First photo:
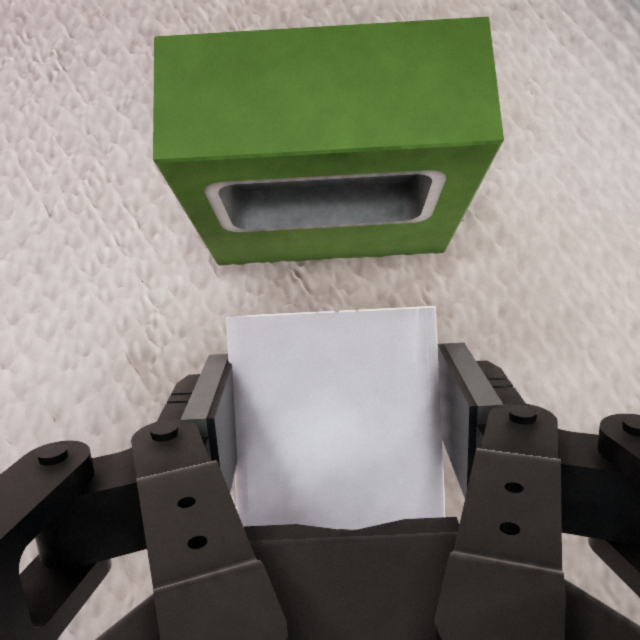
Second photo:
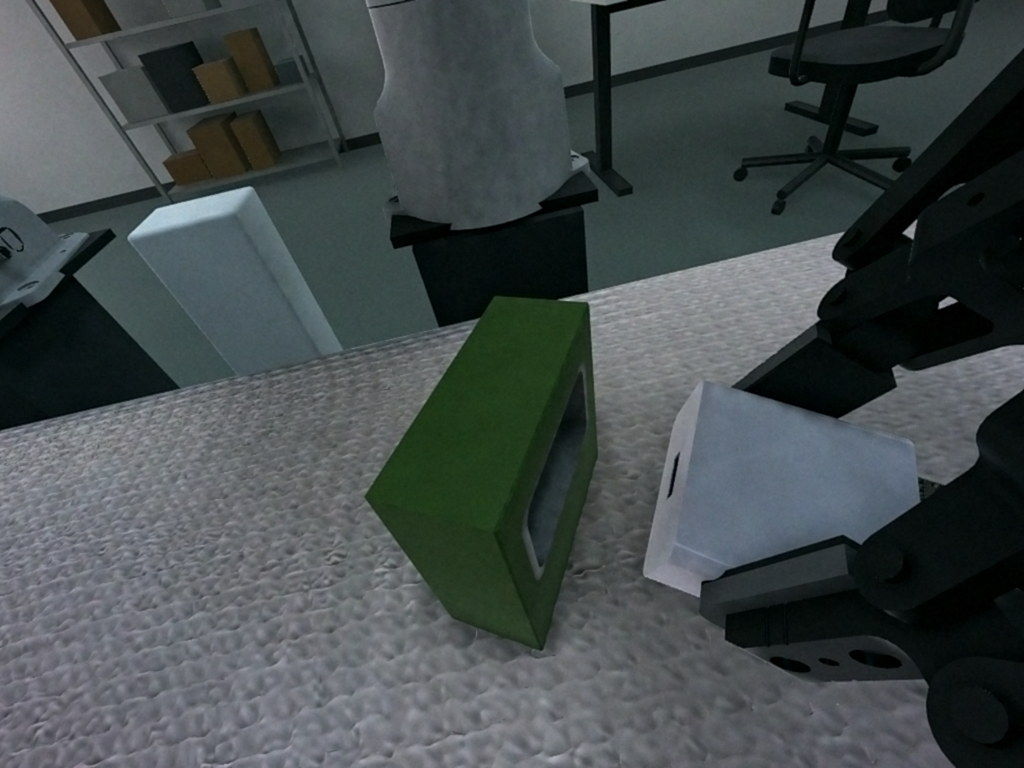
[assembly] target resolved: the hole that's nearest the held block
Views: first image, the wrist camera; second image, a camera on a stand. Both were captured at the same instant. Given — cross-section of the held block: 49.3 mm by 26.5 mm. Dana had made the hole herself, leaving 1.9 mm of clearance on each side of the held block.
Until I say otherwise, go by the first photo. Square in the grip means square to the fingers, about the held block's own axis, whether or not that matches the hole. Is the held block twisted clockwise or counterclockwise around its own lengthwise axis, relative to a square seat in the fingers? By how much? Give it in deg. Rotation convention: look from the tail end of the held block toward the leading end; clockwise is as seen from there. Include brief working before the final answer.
Across its leading end, its midline runs from (238, 316) to (435, 306)
Square in the fingers, that would run from (234, 316) to (434, 306)
So it's rolled about 10° counterclockwise
Final answer: 10 degrees counterclockwise

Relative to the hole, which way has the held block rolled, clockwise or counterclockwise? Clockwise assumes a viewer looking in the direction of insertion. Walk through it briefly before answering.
Across its leading end, its midline runs from (238, 316) to (435, 306)
Matched to the hole, that would run from (234, 316) to (434, 306)
So it's rolled about 10° counterclockwise
Final answer: Counterclockwise

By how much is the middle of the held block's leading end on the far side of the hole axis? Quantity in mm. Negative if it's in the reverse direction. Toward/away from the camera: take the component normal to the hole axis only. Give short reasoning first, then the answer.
The first photo: leading end at (334, 311), hole at (325, 204)
The second photo: leading end at (673, 475), hole at (562, 463)
Let g be the gap along the axis, d the offset away from the first photo's camera, and s the offset to the right in the first photo
s ≈ 0.6 mm
In the first photo it looks 26.1 mm out along the axis: 0.92 g + 0.39 d = 26.1
In the second photo it looks -2.8 mm across the axis (down is positive): 0.55 d - 0.84 s = -2.8
Solving: g = 30.1 mm, d = -4.2 mm
Final answer: -4.2

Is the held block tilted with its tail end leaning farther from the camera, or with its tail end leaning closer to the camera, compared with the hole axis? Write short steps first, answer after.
If it were straight, the held block would be seen about 77° from end-on
It's seen about 91° from end-on
Its tail end leans 91 - 77 = 14° farther from the camera, so its leading end points closer to the camera
Final answer: Farther

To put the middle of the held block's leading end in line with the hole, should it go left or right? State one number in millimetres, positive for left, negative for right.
0.6
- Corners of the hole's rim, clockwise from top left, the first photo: (214, 185), (435, 173), (419, 220), (234, 230)
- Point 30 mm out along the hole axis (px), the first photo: (331, 315)
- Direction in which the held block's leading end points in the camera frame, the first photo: [-0.05, -1.00, -0.03]
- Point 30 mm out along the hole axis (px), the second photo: (671, 485)
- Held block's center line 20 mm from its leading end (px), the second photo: (753, 501)
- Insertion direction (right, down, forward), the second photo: [-0.92, -0.13, 0.36]
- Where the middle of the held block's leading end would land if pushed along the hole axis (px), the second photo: (561, 453)
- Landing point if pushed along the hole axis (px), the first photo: (327, 197)

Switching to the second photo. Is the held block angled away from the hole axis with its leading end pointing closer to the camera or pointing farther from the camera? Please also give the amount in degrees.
12 degrees closer

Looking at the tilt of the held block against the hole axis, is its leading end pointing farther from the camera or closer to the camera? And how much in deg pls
12 degrees closer
